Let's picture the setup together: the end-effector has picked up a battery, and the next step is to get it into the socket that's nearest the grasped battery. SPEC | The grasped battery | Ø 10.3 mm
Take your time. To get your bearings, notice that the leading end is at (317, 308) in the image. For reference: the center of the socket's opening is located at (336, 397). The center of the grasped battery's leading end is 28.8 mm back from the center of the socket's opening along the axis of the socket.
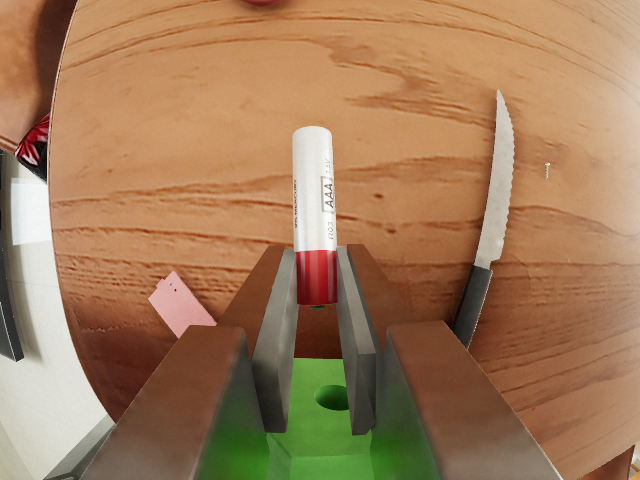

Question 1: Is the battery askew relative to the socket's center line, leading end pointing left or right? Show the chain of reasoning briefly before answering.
Leading end at (317, 308)
30 mm back along its center line: (313, 185)
If it were straight, that would be at (329, 180)
The difference has a component of 18.0 px left
At about 4.19 px/mm, that's 18.0 / 4.19 = 4.3 mm
Its rear end leans asin(4.3 / 30) = 8° that way, so its leading end points right
Answer: Right
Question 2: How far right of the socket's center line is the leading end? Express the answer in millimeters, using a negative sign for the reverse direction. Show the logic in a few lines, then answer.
Leading end at (317, 308), socket at (336, 397)
Gap along the axis ≈ 28.8 mm
Pushed straight in, it lands at (307, 405)
Its miss has a component of 27.8 px left
Scale that way ≈ 3.59 px/mm
Offset = 27.8 / 3.59 = 7.7 mm
Answer: -7.7
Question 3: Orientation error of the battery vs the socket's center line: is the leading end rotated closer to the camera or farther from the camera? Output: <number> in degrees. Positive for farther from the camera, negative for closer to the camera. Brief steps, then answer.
If it were straight, the battery would be seen about 71° from end-on
It's seen about 84° from end-on
Its rear end leans 84 - 71 = 13° farther from the camera, so its leading end points closer to the camera
Answer: -13
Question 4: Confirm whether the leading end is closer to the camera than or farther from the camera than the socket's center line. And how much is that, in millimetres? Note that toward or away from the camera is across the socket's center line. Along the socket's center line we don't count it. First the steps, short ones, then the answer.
Leading end at (317, 308), socket at (336, 397)
Gap along the axis ≈ 28.8 mm
Pushed straight in, it lands at (307, 405)
Its miss has a component of 11.5 px closer to the camera
Scale that way ≈ 2.03 px/mm
Offset = 11.5 / 2.03 = 5.7 mm
Answer: 5.7 mm closer
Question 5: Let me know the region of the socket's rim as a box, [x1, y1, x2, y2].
[313, 385, 359, 410]
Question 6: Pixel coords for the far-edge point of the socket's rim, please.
(337, 385)
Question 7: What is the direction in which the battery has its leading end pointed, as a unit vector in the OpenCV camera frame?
[0.03, 0.99, -0.13]
